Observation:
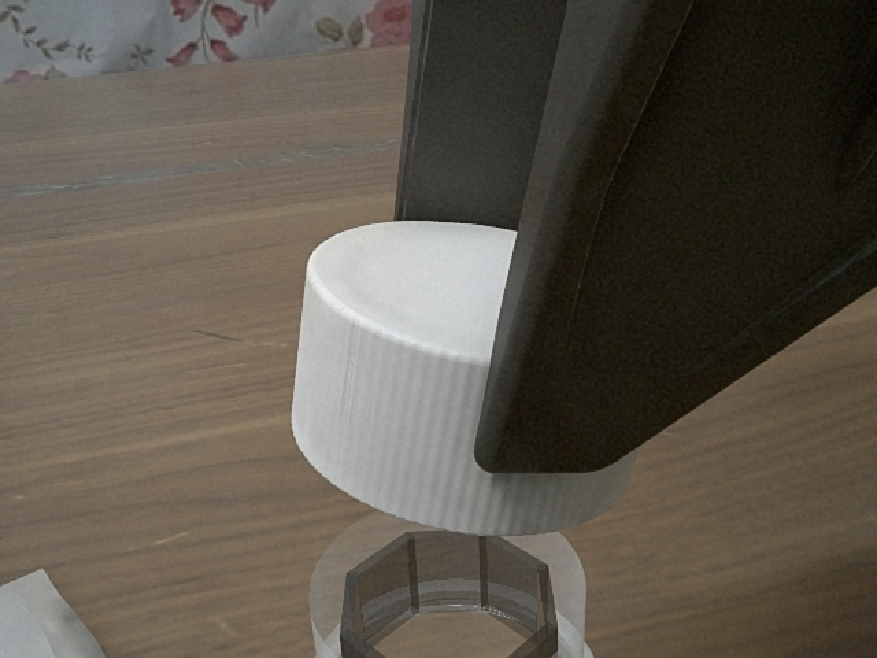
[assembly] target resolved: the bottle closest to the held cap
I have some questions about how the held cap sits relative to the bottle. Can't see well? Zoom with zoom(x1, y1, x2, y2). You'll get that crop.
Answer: zoom(180, 128, 710, 658)
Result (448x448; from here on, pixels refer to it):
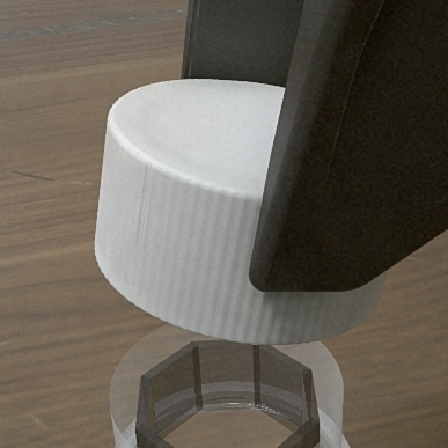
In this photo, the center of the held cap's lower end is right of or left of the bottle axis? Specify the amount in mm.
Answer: 2.4 mm right
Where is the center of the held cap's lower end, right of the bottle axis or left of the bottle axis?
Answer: Right
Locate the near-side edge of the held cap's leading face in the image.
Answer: (246, 344)
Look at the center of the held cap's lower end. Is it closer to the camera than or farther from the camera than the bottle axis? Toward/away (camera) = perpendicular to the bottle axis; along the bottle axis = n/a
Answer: Farther
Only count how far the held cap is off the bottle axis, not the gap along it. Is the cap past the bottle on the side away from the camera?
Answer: Yes
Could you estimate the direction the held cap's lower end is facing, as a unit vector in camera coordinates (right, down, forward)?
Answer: [-0.15, 0.90, 0.41]
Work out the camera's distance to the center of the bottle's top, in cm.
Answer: 11.6 cm
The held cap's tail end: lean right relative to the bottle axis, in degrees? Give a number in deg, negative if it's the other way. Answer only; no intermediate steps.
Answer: 11
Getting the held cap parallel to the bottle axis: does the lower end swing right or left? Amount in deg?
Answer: 11 degrees right
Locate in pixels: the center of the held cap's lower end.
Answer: (239, 257)
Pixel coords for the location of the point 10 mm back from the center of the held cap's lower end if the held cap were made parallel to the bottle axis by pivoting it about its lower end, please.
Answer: (236, 189)
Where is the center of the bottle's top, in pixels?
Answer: (226, 397)
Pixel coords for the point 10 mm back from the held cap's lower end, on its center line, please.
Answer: (251, 187)
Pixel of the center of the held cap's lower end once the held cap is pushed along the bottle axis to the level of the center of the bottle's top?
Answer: (243, 382)
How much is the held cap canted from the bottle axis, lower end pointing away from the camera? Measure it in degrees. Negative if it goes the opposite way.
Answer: -3
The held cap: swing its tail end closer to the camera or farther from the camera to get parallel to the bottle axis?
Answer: Closer
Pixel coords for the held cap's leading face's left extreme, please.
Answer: (95, 239)
